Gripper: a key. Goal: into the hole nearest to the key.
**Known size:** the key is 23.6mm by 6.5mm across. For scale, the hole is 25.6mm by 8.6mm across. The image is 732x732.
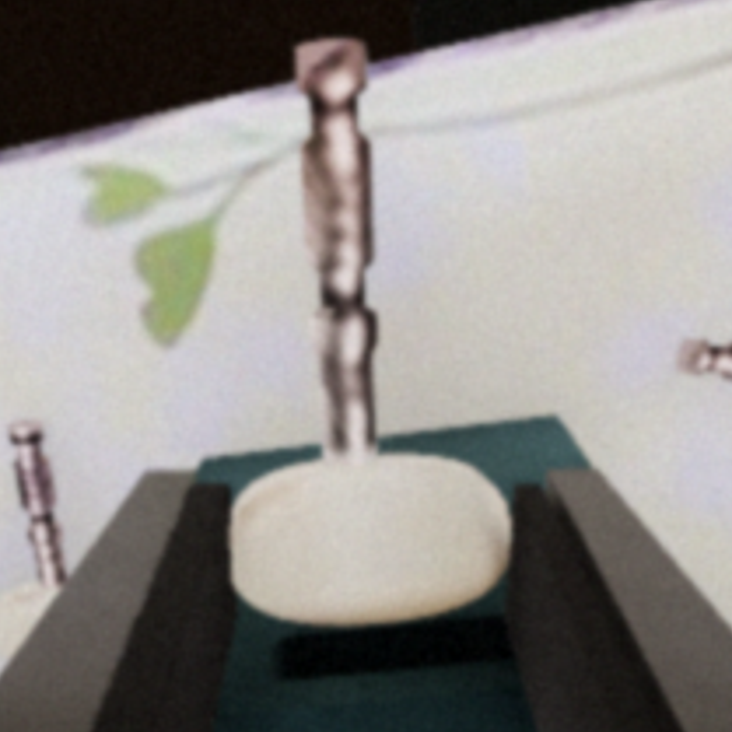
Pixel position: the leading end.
(373, 615)
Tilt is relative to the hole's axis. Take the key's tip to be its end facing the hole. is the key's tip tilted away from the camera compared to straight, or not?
no
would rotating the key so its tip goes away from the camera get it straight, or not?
yes
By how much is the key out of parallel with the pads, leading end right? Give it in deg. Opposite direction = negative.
3.3
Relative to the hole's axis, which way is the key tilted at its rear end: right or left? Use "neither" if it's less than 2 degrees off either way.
Right
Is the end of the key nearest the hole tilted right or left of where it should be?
left
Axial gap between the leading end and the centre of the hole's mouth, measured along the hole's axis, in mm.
3 mm
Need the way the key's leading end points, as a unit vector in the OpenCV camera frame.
[0.07, 0.95, 0.31]
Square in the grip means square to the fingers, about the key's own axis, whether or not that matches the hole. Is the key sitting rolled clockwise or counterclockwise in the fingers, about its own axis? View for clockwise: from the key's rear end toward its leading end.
Counterclockwise
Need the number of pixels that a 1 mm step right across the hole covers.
11.7
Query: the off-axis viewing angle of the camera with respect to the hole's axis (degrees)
63.1 degrees
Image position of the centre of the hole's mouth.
(418, 644)
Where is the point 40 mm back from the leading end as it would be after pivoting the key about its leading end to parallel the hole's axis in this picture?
(306, 104)
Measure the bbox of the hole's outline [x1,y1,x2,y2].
[266, 608, 578, 683]
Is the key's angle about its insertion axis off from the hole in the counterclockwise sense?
Yes.
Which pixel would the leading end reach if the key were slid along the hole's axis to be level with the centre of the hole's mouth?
(377, 645)
